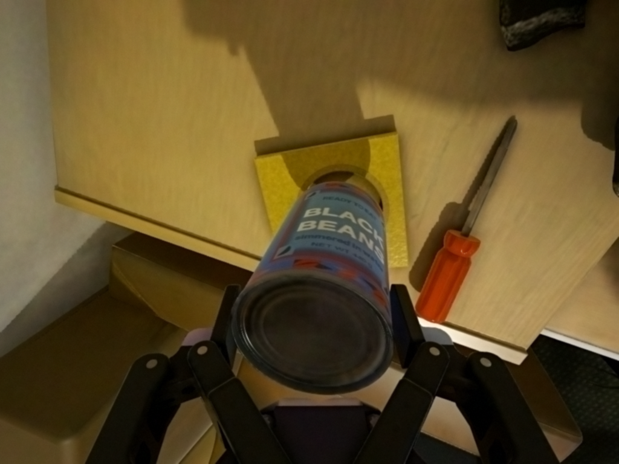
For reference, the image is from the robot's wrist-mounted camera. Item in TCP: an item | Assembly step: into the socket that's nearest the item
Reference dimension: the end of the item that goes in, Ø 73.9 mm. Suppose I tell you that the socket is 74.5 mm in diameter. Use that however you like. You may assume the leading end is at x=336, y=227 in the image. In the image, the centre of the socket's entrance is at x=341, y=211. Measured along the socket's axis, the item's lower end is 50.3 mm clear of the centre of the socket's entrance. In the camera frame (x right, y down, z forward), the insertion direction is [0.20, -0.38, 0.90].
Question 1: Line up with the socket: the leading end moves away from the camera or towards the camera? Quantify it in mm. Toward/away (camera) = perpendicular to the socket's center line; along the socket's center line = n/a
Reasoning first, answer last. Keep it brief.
Leading end at x=336, y=227, socket at x=341, y=211
Gap along the axis ≈ 50.3 mm
Pushed straight in, it lands at x=342, y=206
Its miss has a component of 4.5 px towards the camera
Scale that way ≈ 1.03 px/mm
Offset = 4.5 / 1.03 = 4.4 mm
=> Away, 4.4 mm
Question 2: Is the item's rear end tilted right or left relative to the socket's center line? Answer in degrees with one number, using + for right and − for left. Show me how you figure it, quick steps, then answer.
Leading end at x=336, y=227
50 mm back along its center line: x=327, y=263
If it were straight, that would be at x=326, y=256
The difference has a component of 2.8 px right
At about 1.6 px/mm, that's 2.8 / 1.6 = 1.7 mm
Its rear end leans asin(1.7 / 50) = 2° that way, so its leading end points left
=> 2
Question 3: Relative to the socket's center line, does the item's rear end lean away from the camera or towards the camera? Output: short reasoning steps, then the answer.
If it were straight, the item would be seen about 23° from end-on
It's seen about 28° from end-on
Its rear end leans 28 - 23 = 5° away from the camera, so its leading end points towards the camera
=> Away
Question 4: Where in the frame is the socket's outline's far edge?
x=330, y=245
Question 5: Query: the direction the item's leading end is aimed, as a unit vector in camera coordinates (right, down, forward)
[0.19, -0.47, 0.86]
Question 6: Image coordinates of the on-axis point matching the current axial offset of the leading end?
x=334, y=231
